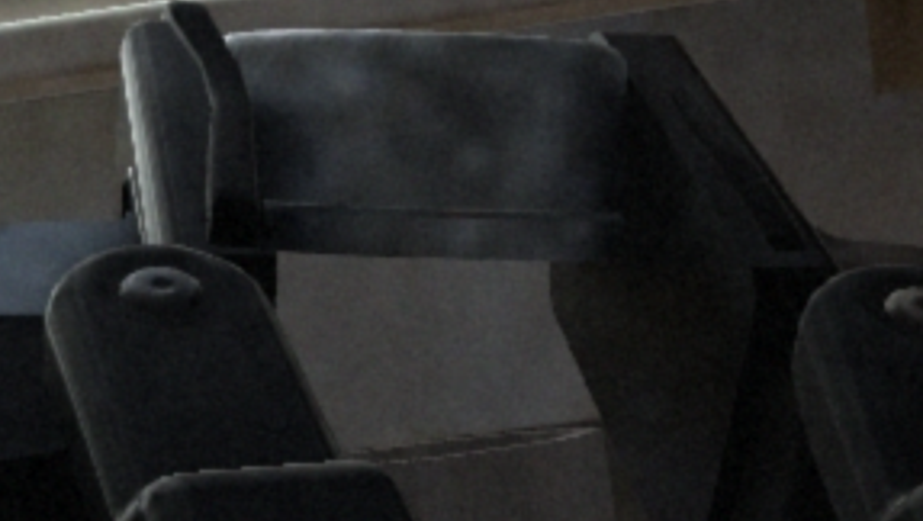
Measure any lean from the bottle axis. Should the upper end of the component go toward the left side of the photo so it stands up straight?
Yes
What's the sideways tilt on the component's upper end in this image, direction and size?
Right, 10°
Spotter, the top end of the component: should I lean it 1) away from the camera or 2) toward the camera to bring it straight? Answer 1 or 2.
1
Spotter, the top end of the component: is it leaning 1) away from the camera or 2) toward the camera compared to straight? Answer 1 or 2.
2
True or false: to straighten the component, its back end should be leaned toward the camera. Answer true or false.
false
